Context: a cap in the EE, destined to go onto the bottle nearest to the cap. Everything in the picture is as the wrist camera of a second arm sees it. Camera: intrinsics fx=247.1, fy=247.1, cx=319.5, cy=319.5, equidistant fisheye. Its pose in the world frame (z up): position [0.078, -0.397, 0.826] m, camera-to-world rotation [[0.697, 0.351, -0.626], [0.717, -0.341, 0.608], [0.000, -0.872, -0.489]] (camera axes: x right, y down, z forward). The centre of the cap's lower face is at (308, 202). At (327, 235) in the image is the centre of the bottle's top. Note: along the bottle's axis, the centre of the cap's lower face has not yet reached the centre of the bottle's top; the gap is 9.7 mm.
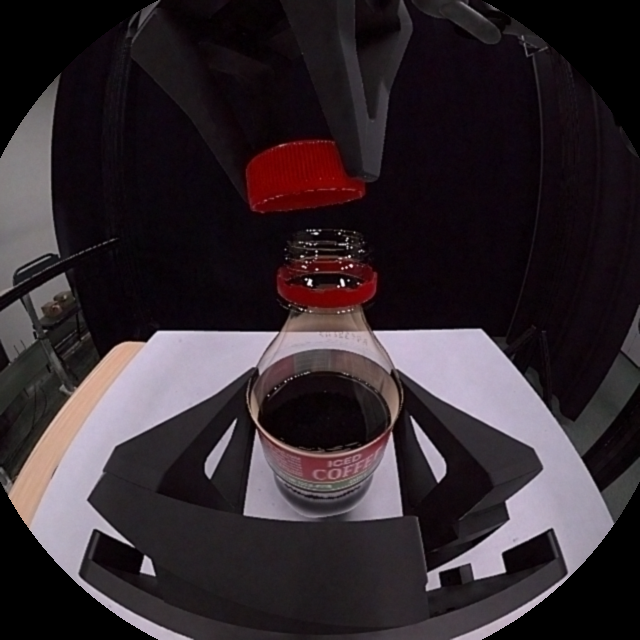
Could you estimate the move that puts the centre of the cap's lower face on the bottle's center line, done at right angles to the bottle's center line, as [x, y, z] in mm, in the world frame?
[0.3, 6.9, 0.0]
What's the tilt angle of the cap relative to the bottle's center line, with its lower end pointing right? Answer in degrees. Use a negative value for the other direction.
7
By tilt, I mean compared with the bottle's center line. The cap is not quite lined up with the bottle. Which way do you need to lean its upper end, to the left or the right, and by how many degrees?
To the right, 7°
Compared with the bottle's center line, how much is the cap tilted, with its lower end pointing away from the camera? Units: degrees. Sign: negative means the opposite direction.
-10
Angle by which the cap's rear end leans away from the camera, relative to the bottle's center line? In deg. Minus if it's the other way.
10
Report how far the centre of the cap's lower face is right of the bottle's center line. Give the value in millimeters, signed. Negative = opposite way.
-5.2
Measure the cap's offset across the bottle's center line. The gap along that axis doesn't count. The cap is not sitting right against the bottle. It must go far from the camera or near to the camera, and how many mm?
Far from the camera, by 4.6 mm.
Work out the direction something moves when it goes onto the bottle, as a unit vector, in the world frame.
[0.00, 0.00, -1.00]
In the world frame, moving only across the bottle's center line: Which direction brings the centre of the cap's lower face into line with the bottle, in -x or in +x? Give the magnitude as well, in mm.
+x, 0.3 mm
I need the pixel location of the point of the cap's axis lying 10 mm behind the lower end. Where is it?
(303, 167)
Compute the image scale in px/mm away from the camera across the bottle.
0.6
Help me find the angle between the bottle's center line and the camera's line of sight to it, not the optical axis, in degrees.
80 degrees
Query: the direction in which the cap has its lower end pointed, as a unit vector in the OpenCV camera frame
[0.13, 0.94, 0.33]
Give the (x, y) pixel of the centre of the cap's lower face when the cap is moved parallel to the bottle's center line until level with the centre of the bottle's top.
(308, 238)
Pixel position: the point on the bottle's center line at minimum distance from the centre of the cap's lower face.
(327, 201)
